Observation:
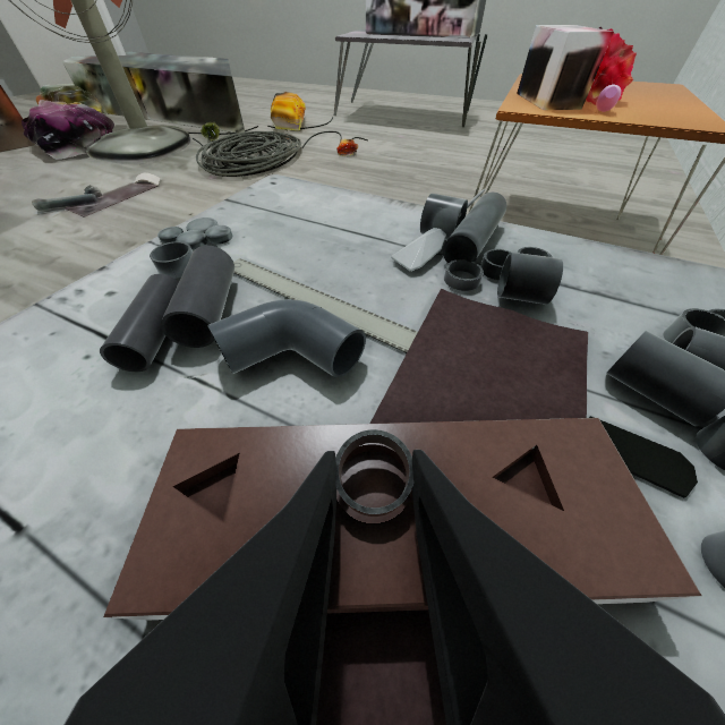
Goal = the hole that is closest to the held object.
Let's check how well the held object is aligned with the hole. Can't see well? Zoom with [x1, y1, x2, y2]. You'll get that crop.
[310, 420, 480, 590]
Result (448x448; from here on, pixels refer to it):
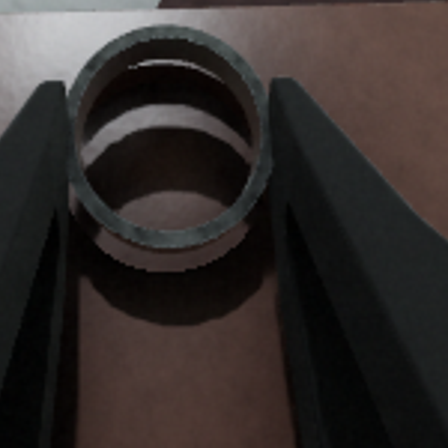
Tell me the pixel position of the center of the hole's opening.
[164, 159]
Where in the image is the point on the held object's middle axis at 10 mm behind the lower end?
[167, 130]
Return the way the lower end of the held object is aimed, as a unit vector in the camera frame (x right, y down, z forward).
[0.02, 0.49, 0.87]
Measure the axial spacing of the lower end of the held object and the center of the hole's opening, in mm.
3 mm
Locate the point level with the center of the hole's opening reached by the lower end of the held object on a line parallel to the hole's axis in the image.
[166, 152]
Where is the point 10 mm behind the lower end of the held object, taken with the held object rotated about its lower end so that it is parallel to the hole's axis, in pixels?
[168, 115]
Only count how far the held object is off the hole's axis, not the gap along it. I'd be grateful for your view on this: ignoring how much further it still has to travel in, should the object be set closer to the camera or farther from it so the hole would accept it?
closer
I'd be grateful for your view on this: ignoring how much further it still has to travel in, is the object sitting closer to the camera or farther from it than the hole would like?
farther
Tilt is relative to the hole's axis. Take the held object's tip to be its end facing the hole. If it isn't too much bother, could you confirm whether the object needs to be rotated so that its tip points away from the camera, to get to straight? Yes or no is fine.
No
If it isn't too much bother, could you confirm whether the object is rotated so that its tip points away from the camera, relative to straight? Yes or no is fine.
Yes
